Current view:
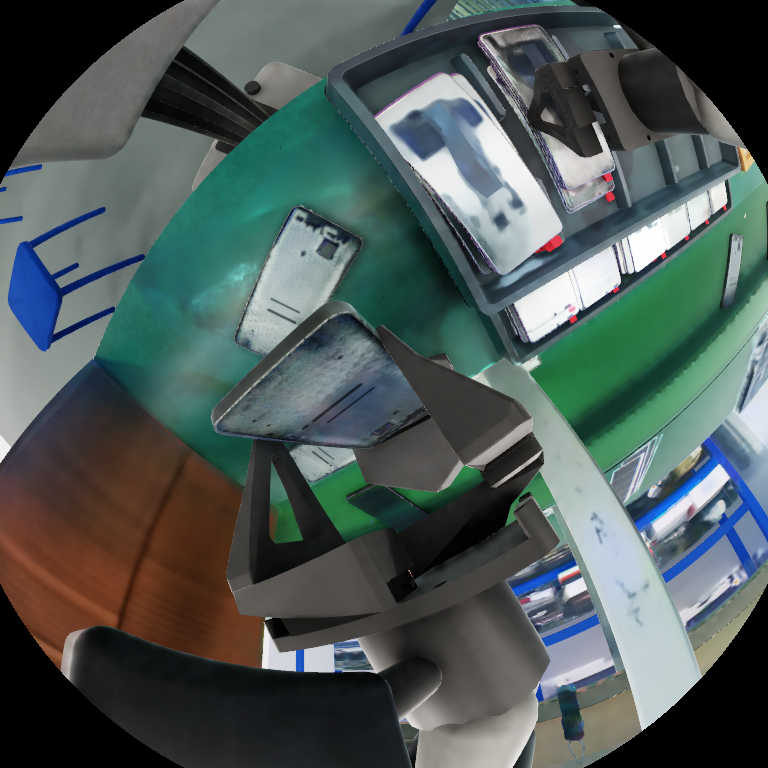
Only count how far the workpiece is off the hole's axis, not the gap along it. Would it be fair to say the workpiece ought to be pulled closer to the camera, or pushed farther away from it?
pulled

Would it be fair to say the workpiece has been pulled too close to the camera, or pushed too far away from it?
pushed

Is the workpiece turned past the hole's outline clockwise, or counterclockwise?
counterclockwise

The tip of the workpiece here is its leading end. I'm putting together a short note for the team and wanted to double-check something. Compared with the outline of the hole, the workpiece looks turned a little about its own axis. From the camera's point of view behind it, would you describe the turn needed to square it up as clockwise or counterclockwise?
Clockwise

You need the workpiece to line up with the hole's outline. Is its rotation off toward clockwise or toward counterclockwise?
It's off toward counterclockwise.
